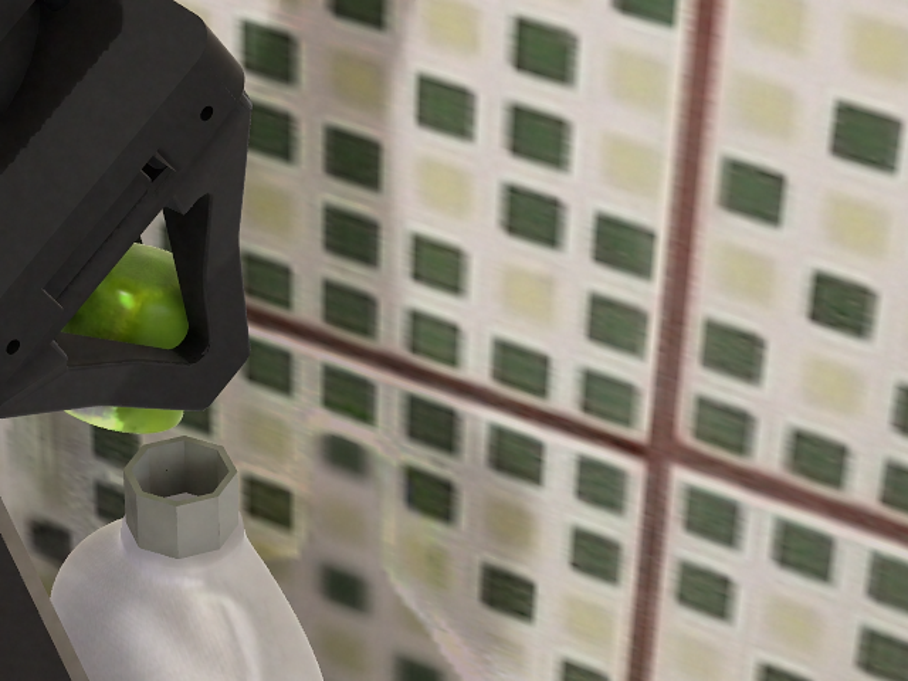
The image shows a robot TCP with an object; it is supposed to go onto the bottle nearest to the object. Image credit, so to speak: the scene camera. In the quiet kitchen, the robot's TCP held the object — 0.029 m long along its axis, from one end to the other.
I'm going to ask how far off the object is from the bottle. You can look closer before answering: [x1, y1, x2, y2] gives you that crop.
[0, 150, 440, 590]
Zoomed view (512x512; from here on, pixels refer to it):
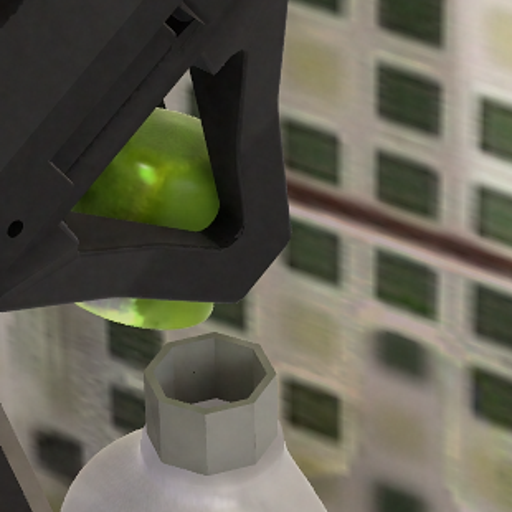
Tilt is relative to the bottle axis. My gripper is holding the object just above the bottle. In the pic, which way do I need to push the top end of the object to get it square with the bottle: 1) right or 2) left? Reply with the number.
2
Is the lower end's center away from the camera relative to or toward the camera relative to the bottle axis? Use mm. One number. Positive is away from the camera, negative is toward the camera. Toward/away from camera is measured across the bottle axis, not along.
-4
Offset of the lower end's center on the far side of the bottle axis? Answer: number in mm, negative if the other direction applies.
-4
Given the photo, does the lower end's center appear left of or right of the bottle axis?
Left
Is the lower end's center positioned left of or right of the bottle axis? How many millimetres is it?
Left, 12 mm
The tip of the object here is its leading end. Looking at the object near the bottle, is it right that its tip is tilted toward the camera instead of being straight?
Yes
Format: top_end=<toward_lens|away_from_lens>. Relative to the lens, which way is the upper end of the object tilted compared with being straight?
top_end=away_from_lens
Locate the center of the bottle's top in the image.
(210, 372)
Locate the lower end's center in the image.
(128, 292)
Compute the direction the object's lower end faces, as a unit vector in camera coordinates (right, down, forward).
[-0.30, 0.89, 0.35]
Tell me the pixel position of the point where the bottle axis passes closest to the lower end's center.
(207, 273)
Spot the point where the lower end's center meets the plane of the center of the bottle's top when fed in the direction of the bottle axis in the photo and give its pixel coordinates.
(133, 390)
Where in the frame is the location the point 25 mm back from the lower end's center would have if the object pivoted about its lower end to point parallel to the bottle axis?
(122, 161)
